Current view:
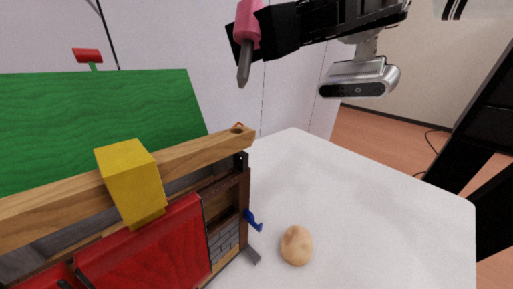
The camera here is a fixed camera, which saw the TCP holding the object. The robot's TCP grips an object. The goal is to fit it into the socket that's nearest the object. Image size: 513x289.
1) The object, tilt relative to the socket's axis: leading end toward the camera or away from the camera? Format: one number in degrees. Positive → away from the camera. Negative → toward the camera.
-23.8
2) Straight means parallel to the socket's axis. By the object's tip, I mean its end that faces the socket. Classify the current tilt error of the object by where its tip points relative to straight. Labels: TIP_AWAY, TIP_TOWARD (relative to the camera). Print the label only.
TIP_TOWARD
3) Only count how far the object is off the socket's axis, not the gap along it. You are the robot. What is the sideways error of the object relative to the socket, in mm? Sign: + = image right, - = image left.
+2.0 mm
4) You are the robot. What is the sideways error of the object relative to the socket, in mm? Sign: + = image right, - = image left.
+2.0 mm
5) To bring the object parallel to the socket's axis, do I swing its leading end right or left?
Right
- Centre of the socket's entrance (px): (236, 131)
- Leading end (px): (240, 88)
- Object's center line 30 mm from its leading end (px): (253, 14)
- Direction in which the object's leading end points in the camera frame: [-0.17, 0.98, 0.08]
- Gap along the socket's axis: 20.0 mm
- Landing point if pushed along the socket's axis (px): (240, 131)
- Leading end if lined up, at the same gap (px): (236, 88)
